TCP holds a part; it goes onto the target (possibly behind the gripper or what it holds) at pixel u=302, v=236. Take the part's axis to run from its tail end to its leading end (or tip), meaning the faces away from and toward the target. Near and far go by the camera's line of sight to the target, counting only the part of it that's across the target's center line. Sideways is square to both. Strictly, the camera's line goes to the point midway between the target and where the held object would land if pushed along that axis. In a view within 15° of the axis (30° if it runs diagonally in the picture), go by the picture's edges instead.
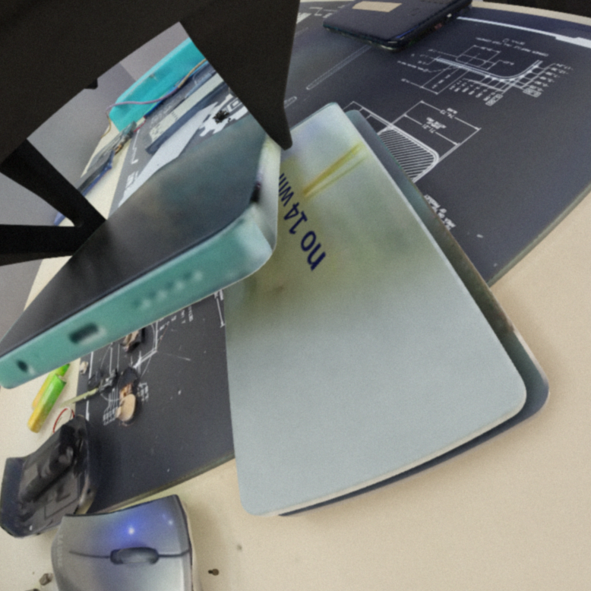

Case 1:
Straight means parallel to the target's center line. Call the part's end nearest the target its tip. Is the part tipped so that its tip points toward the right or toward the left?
Its tip points toward the left.
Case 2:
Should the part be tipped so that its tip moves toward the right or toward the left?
Its tip should move toward the right.
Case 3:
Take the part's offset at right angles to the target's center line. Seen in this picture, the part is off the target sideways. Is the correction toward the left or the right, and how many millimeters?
Toward the right, 19.9 mm
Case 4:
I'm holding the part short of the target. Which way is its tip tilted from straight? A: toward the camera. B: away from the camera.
A
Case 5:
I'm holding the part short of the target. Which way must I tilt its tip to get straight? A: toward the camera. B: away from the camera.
B
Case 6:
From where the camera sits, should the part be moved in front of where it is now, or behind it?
in front
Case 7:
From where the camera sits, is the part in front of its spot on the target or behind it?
behind
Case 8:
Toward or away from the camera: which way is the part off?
Away from the camera
